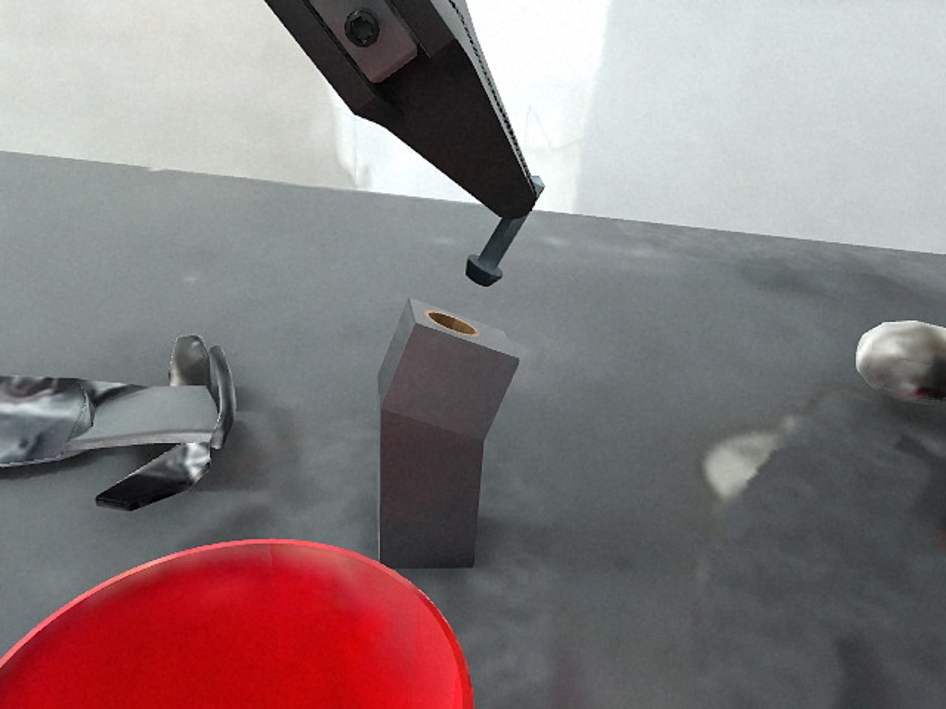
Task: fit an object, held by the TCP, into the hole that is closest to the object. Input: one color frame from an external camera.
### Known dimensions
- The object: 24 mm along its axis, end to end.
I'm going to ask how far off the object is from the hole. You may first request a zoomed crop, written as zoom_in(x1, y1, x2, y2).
zoom_in(370, 140, 610, 380)
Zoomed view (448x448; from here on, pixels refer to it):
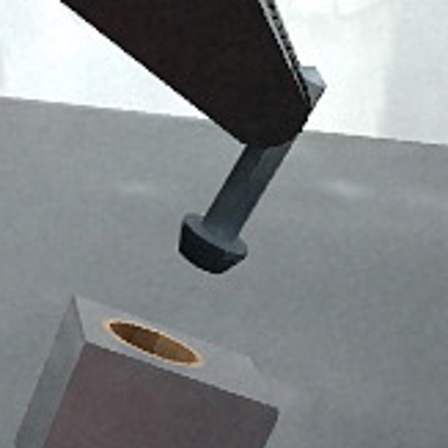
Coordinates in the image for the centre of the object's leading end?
(198, 263)
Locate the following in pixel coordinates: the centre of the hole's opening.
(153, 342)
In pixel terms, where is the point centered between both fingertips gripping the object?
(304, 154)
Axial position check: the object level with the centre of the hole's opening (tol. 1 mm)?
No
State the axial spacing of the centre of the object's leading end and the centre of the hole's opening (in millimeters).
8.5 mm
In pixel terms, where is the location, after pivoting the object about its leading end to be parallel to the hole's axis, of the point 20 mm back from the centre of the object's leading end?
(274, 82)
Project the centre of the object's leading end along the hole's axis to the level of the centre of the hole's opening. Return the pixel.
(168, 337)
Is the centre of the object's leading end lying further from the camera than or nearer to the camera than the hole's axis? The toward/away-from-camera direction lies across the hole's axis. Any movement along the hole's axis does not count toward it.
Further
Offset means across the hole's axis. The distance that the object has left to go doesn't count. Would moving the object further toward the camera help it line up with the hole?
Yes
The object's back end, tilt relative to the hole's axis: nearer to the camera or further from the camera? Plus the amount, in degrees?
Nearer, 9°
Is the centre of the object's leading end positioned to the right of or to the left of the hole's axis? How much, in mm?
Right, 1.2 mm
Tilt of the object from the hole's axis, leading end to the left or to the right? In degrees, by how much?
Left, 7°
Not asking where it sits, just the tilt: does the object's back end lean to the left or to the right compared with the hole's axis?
Right
